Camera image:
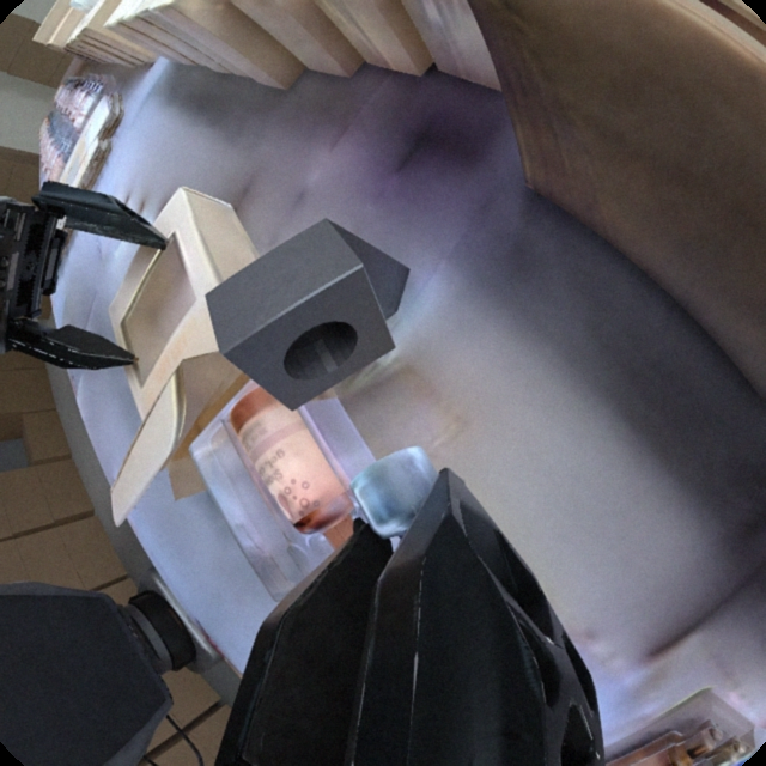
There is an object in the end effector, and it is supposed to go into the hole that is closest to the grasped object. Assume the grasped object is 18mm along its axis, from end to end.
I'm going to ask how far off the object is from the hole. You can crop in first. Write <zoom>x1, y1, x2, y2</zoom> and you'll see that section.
<zoom>150, 310, 440, 600</zoom>
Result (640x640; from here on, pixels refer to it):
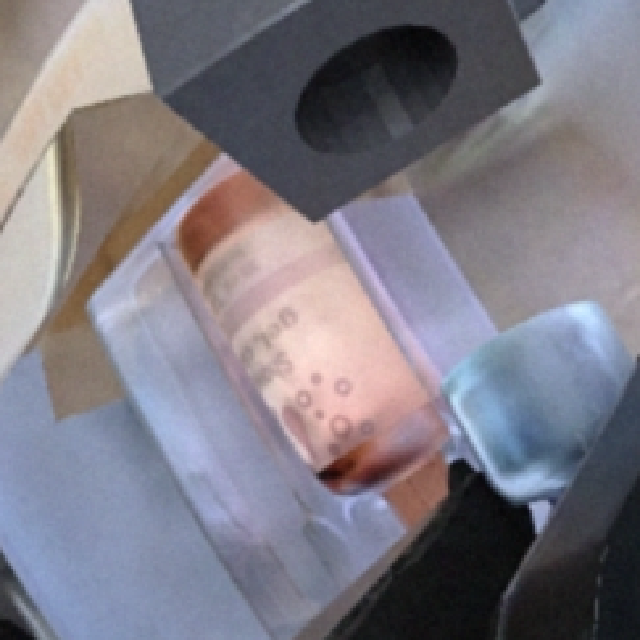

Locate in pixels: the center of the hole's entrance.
(377, 94)

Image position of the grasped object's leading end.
(521, 351)

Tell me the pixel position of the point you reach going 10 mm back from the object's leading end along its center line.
(572, 443)

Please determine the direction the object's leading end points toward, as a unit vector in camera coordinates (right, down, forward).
[-0.46, -0.75, 0.48]

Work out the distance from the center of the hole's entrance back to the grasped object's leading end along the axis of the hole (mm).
30.5 mm

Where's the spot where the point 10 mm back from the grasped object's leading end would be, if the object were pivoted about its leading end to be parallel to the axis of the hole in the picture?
(574, 442)

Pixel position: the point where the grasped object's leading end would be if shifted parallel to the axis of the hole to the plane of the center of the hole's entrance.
(391, 115)

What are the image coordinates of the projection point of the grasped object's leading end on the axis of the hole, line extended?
(513, 339)

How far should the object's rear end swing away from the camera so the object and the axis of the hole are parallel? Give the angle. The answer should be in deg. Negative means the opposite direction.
0.6

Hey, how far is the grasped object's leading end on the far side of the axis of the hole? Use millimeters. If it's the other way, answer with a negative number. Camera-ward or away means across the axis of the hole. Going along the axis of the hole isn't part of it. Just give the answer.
4.7

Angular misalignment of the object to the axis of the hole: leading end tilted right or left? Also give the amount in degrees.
right, 0.7°
